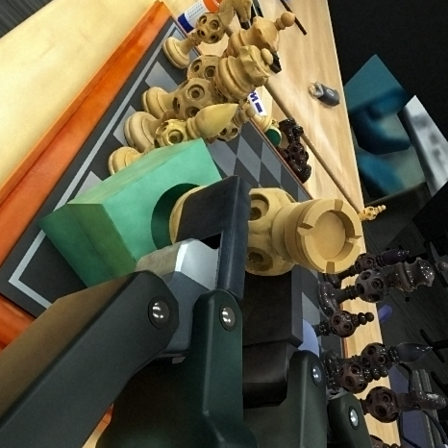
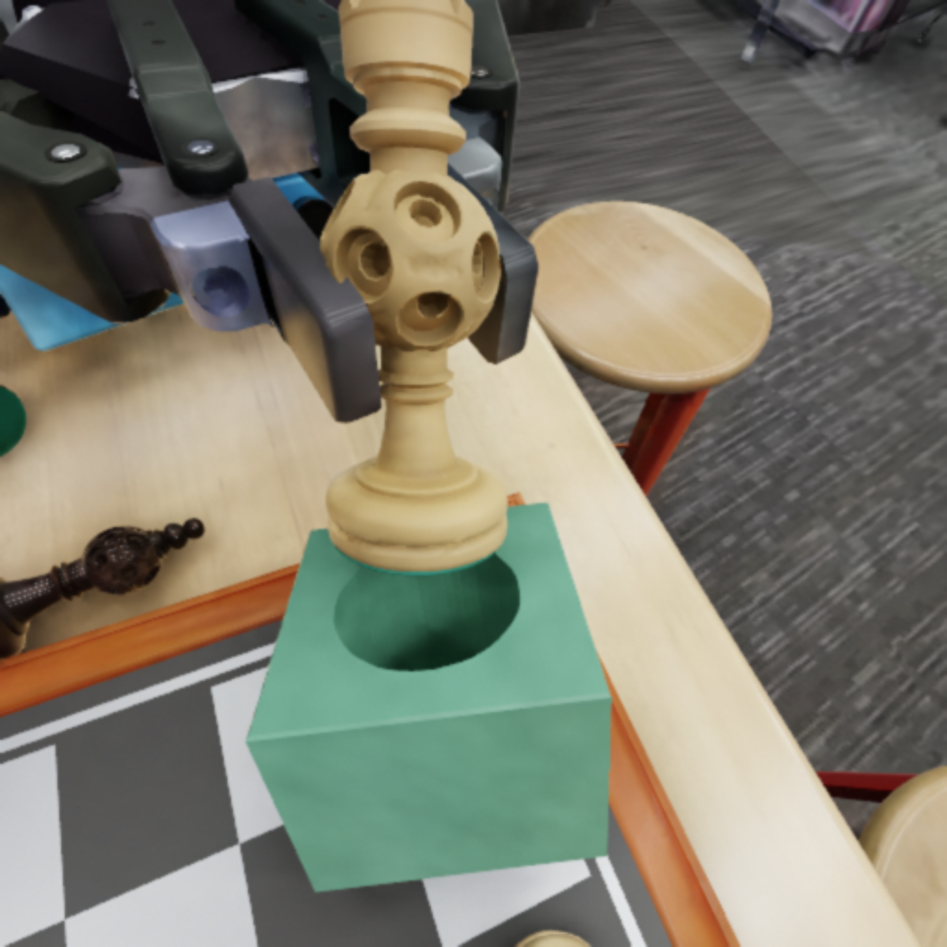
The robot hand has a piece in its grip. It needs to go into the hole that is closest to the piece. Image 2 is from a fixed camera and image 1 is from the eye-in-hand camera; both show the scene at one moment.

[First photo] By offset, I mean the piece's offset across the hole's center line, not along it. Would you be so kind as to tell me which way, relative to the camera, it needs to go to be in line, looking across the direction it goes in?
Away from the camera
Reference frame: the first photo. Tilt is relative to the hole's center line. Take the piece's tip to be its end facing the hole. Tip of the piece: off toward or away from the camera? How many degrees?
Away, 11°
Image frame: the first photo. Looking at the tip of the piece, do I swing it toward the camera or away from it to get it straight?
Toward
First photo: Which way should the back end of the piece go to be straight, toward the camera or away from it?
Away from the camera, by 11°.
